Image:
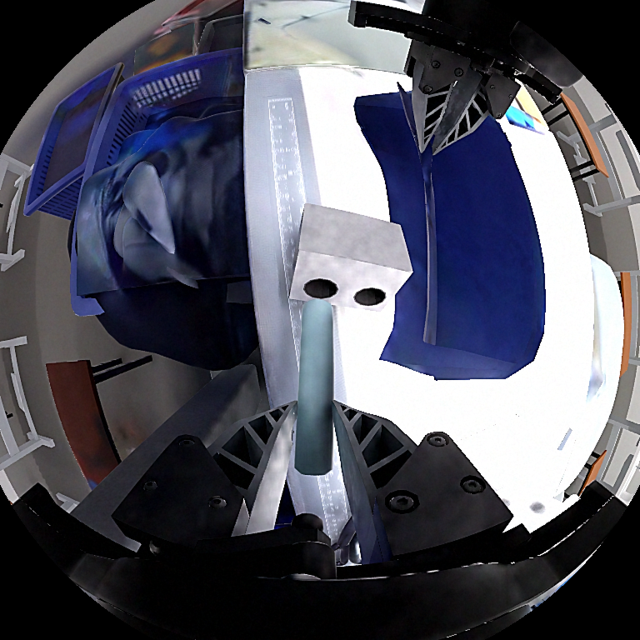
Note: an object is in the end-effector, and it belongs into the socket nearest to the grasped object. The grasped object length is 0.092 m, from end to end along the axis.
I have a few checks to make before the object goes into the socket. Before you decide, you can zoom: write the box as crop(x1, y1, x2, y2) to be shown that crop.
crop(200, 230, 390, 420)
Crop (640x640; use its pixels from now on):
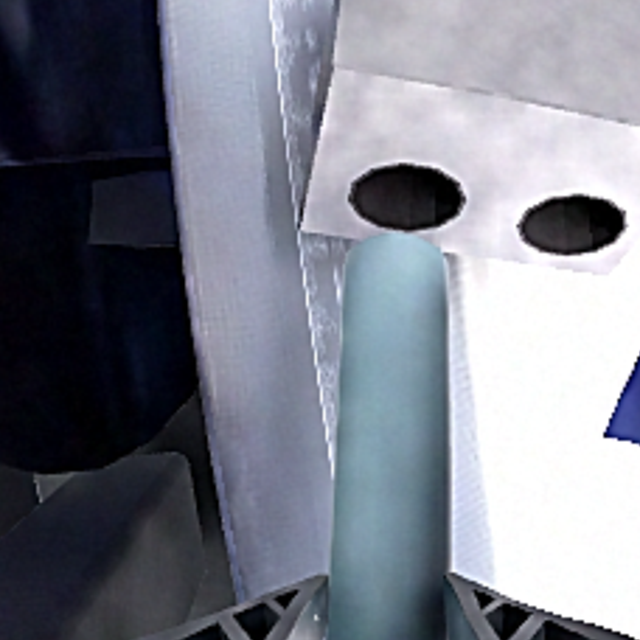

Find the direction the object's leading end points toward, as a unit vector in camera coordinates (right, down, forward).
[0.02, -0.87, 0.50]

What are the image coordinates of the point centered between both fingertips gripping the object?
[386, 588]

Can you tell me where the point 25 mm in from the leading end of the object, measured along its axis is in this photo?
[392, 382]

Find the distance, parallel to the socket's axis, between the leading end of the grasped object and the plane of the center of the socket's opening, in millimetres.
12 mm

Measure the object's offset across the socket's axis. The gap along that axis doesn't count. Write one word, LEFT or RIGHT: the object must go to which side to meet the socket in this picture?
RIGHT

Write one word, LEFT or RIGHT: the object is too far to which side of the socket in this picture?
LEFT

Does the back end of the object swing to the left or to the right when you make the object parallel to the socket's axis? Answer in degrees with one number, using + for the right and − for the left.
-1

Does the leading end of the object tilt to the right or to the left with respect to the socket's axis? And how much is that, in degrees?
1° left

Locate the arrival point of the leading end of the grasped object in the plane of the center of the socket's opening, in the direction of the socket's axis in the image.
[398, 193]

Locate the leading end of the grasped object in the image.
[396, 250]

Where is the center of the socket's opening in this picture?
[407, 199]

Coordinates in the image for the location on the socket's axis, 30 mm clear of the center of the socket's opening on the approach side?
[401, 346]

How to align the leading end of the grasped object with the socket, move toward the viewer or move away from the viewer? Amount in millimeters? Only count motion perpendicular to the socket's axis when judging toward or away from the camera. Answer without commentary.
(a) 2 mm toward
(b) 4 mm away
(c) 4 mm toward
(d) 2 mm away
d
